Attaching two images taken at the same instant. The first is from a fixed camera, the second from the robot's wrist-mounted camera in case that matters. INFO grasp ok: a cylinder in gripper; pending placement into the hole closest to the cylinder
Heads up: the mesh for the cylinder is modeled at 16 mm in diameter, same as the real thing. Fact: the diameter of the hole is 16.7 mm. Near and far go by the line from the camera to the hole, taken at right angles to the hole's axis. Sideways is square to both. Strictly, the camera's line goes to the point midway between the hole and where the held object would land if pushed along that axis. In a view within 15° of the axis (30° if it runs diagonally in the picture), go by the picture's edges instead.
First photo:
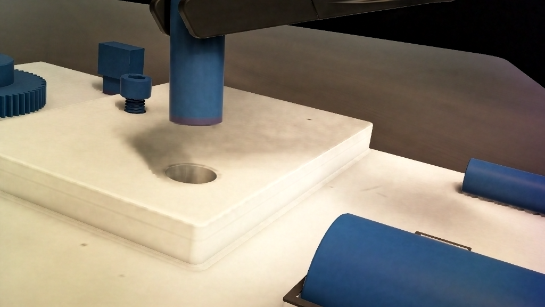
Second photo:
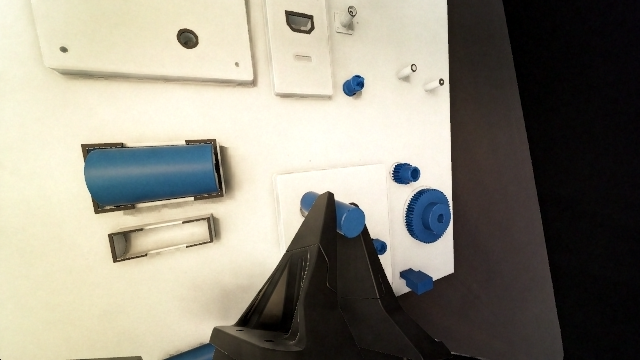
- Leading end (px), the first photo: [195, 122]
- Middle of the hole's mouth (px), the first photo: [191, 173]
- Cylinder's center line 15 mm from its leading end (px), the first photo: [196, 72]
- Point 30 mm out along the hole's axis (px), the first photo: [199, 85]
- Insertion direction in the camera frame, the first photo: [-0.13, 0.94, 0.32]
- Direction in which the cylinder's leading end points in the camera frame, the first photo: [-0.05, 0.98, 0.19]
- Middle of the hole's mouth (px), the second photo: [309, 208]
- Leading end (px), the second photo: [310, 202]
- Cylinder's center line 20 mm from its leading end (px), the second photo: [324, 208]
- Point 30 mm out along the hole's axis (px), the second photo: [324, 217]
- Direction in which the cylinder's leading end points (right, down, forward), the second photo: [-0.50, -0.12, 0.85]
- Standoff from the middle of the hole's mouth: 21.4 mm
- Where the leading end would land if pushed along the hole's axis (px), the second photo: [301, 197]
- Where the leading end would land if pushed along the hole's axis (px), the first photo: [189, 187]

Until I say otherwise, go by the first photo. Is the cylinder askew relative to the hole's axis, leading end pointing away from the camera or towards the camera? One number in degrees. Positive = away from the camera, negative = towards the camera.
-8.2

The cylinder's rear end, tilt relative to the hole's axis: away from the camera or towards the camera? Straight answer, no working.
Away

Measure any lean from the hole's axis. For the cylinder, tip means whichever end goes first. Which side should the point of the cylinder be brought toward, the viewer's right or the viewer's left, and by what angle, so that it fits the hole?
The viewer's left, 3.8°

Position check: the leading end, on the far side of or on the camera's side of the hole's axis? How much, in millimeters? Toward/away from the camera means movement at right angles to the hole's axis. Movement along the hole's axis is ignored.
12.2 mm to the camera's side

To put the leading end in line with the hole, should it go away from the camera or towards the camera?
Away

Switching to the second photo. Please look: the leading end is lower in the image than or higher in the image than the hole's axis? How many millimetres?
4.7 mm higher
